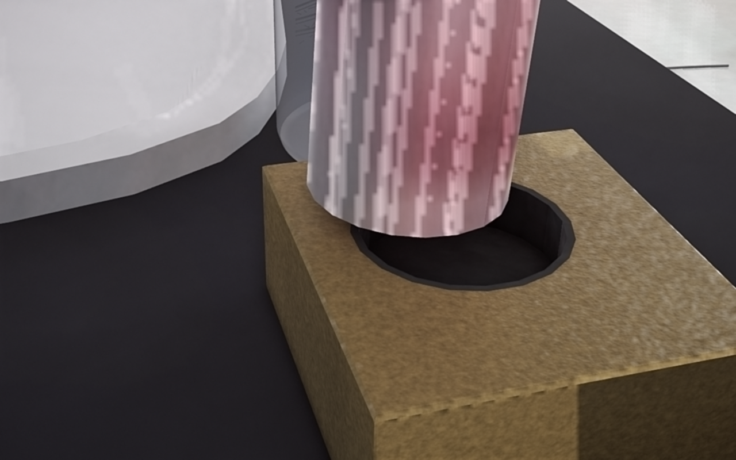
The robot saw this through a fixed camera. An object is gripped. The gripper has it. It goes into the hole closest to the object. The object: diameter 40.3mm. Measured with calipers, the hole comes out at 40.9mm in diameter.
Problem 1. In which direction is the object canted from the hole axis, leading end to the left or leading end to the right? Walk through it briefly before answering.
Leading end at [407, 184]
30 mm back along its center line: [422, 44]
If it were straight, that would be at [414, 45]
The difference has a component of 8.3 px to the right
At about 5.35 px/mm, that's 8.3 / 5.35 = 1.6 mm
Its top leans asin(1.6 / 30) = 3° that way, so its leading end points to the left
Answer: left
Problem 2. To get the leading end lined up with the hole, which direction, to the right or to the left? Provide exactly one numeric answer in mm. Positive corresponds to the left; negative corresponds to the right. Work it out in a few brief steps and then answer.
Leading end at [407, 184], hole at [461, 226]
Gap along the axis ≈ 5.4 mm
Pushed straight in, it lands at [406, 208]
Its miss has a component of 56.7 px to the left
Scale that way ≈ 4.96 px/mm
Offset = 56.7 / 4.96 = 11.4 mm
Answer: -11.4
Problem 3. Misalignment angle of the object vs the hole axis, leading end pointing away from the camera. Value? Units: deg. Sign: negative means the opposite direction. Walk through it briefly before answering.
If it were straight, the object would be seen about 61° from end-on
It's seen about 62° from end-on
Its top leans 62 - 61 = 1° further from the camera, so its leading end points nearer to the camera
Answer: -1
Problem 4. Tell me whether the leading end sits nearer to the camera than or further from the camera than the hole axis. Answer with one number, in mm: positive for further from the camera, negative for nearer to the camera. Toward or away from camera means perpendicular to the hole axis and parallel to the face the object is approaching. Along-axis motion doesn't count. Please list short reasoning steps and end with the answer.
Leading end at [407, 184], hole at [461, 226]
Gap along the axis ≈ 5.4 mm
Pushed straight in, it lands at [406, 208]
Its miss has a component of 14.8 px further from the camera
Scale that way ≈ 2.55 px/mm
Offset = 14.8 / 2.55 = 5.8 mm
Answer: 5.8
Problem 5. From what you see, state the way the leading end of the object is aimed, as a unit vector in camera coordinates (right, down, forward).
[-0.08, 0.86, 0.51]
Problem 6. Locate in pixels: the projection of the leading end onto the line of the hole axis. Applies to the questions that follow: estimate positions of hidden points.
[463, 203]
